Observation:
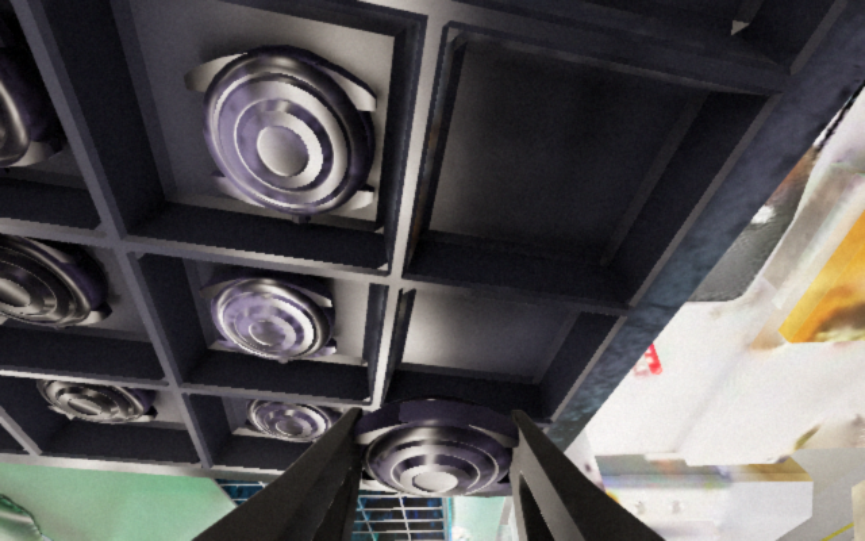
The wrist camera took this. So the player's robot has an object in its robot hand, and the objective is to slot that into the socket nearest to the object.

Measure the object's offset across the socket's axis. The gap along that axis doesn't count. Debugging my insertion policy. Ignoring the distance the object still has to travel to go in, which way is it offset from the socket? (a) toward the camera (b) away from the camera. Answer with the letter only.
a
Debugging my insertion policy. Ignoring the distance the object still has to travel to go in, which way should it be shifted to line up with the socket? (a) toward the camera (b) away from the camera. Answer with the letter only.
b
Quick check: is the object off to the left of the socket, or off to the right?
It's off to the left.
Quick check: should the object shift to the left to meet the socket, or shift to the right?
It should shift to the right.
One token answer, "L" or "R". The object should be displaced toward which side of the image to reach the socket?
R
